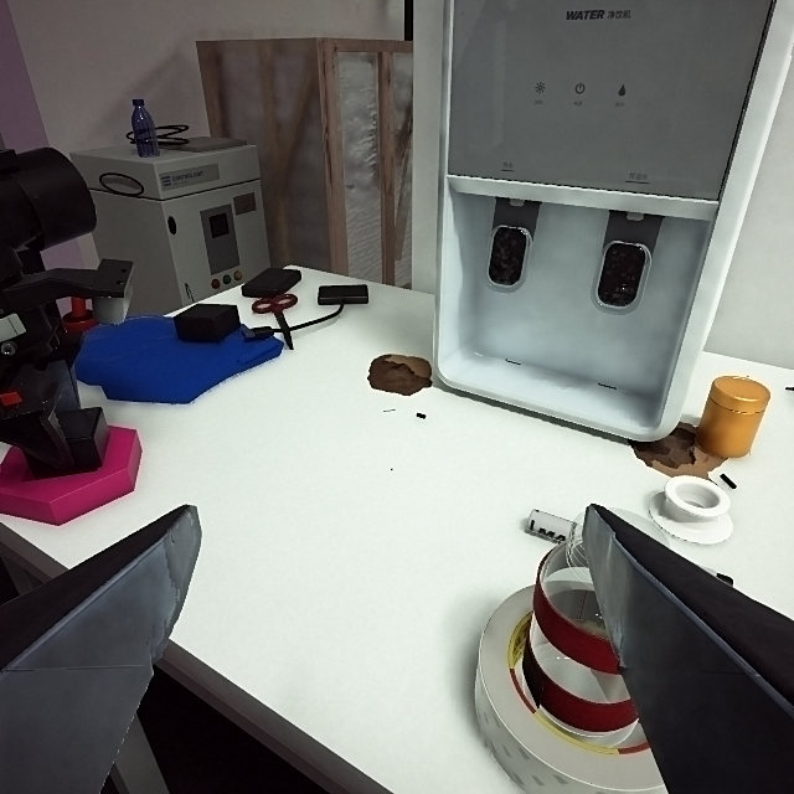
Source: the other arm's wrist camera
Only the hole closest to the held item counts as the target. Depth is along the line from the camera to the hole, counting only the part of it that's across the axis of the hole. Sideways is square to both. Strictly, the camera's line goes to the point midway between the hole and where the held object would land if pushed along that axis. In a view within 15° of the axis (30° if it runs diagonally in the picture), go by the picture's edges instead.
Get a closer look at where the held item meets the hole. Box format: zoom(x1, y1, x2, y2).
zoom(0, 350, 170, 520)
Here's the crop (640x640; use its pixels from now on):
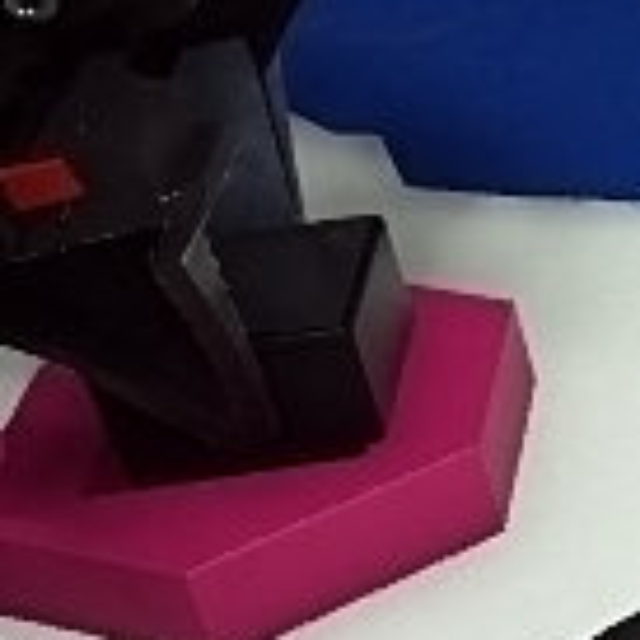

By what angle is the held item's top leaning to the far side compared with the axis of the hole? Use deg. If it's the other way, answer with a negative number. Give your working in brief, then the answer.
If it were straight, the held item would be seen about 59° from end-on
It's seen about 59° from end-on
Its top leans 59 - 59 = 0°
=> 0

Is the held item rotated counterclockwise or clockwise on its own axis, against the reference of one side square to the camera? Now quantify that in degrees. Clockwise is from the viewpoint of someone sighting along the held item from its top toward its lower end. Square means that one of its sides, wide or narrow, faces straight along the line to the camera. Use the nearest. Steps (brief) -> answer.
Across its lower end, its midline runs from [153, 418] to [403, 381]
Square to the camera, that would run from [151, 440] to [402, 361]
So it's rolled about 19° clockwise
=> 19° clockwise

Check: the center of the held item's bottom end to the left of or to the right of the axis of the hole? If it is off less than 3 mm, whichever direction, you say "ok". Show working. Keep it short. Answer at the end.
Lower end at [279, 399], hole at [251, 403]
Gap along the axis ≈ 0.5 mm
Pushed straight in, it lands at [280, 401]
Its miss has a component of 27.9 px right
Scale that way ≈ 5.28 px/mm
Offset = 27.9 / 5.28 = 5.3 mm
=> right

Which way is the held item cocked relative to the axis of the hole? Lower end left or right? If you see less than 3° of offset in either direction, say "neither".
neither

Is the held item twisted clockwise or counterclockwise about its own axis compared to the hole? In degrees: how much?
1° counterclockwise
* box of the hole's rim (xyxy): [75, 318, 408, 499]
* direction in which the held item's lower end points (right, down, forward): [0.00, 0.86, 0.51]
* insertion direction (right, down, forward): [0.01, 0.86, 0.51]
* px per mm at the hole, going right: 5.3
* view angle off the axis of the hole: 59°
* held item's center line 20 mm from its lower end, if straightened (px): [252, 324]
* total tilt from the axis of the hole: 0°
